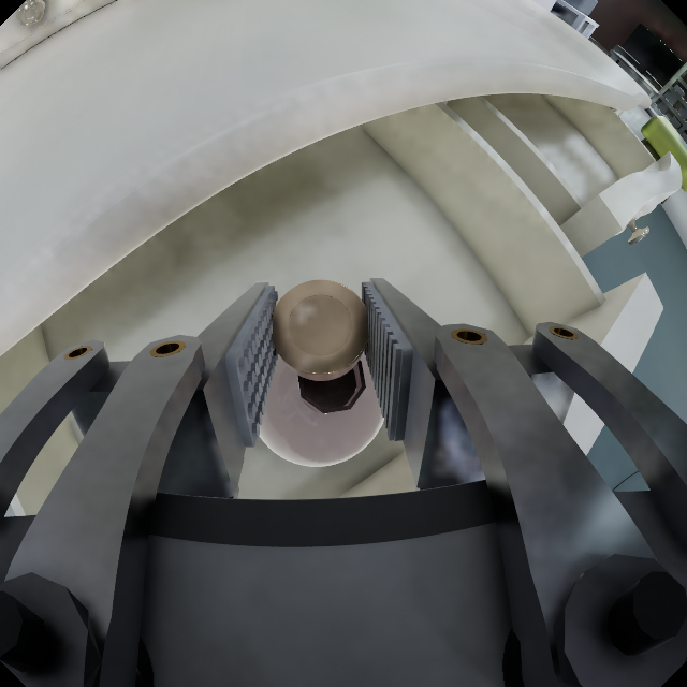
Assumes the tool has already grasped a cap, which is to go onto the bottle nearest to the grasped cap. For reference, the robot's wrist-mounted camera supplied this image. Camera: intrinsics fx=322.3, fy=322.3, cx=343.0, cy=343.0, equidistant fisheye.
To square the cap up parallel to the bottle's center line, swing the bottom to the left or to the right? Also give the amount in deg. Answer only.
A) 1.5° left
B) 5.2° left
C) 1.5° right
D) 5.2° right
B

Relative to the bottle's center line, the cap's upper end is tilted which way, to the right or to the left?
Left

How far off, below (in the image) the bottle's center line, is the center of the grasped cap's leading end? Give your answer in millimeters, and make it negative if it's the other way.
-13

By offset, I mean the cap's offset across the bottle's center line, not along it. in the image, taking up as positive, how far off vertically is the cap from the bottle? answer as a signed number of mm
+13 mm

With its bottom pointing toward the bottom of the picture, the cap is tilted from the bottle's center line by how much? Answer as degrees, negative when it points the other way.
-0.2

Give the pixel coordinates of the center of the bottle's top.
[331, 378]

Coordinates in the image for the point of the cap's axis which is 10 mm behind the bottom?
[320, 328]

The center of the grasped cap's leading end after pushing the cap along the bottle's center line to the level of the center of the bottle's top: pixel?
[320, 340]
